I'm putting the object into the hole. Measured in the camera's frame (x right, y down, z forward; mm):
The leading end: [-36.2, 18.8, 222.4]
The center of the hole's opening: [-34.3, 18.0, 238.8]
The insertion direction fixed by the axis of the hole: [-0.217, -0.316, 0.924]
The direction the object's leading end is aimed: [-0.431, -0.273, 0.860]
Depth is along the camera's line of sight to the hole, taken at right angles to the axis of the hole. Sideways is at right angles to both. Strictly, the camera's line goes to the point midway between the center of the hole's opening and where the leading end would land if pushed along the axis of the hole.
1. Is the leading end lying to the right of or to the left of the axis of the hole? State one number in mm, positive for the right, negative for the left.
-5

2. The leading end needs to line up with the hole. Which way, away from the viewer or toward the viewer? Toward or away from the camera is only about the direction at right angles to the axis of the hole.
away

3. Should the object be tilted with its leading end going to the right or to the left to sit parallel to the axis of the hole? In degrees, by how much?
right, 13°
